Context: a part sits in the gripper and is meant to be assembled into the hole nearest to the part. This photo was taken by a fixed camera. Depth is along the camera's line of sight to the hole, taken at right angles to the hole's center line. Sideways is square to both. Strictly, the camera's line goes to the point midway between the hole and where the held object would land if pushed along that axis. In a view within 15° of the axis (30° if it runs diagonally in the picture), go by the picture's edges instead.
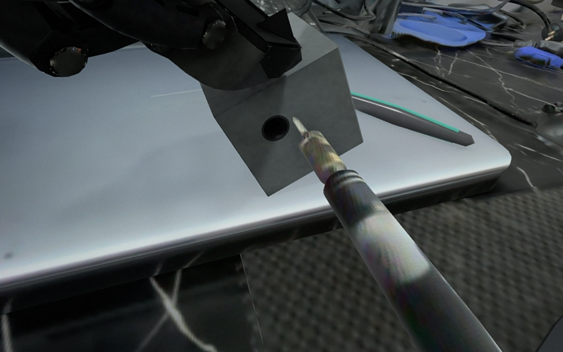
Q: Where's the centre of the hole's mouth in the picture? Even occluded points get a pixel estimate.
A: x=275, y=128

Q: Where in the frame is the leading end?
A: x=292, y=116

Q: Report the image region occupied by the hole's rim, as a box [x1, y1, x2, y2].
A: [263, 117, 287, 139]

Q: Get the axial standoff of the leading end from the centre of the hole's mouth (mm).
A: 4 mm

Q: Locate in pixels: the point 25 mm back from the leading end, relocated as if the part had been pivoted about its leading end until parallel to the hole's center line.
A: x=318, y=149

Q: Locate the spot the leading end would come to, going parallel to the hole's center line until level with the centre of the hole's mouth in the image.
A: x=289, y=111

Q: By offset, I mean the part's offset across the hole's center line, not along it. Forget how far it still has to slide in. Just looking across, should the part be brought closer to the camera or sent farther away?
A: farther away

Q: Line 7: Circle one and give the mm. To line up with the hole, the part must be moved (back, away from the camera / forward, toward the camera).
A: Back, away from the camera, 3 mm

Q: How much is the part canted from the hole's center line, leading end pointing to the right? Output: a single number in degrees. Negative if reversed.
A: 1
